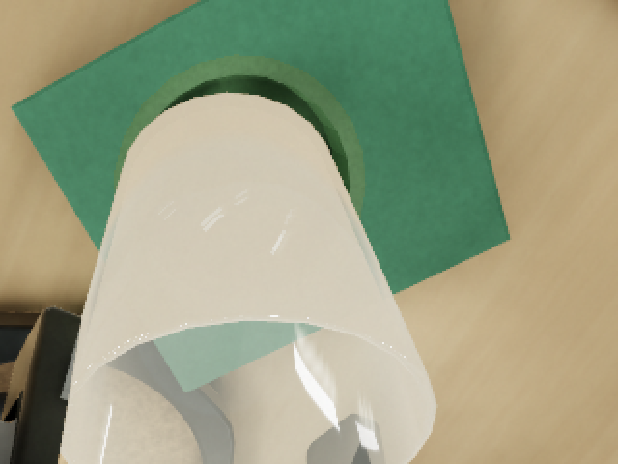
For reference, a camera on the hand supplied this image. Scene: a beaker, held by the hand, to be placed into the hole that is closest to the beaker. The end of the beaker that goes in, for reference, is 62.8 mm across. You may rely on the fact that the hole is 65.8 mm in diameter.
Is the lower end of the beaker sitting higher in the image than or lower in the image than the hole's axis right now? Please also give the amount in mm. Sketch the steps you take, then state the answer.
Leading end at (228, 196), hole at (241, 195)
Gap along the axis ≈ 12.9 mm
Pushed straight in, it lands at (223, 186)
Its miss has a component of 9.2 px up in the image
Scale that way ≈ 3.39 px/mm
Offset = 9.2 / 3.39 = 2.7 mm
So: 2.7 mm higher
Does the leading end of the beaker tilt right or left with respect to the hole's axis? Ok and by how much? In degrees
3° right
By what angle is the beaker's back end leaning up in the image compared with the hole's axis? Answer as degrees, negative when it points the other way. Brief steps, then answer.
Leading end at (228, 196)
50 mm back along its center line: (237, 328)
If it were straight, that would be at (251, 248)
The difference has a component of 86.4 px down in the image
At about 4.32 px/mm, that's 86.4 / 4.32 = 20.0 mm
Its back end leans asin(20.0 / 50) = 24° that way, so its leading end points up in the image
So: -24
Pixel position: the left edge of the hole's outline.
(130, 197)
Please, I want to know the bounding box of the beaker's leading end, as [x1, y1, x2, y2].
[119, 91, 335, 275]
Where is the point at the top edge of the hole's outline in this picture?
(243, 74)
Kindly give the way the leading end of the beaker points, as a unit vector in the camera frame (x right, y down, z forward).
[-0.04, -0.77, 0.63]
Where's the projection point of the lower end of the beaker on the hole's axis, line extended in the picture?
(247, 205)
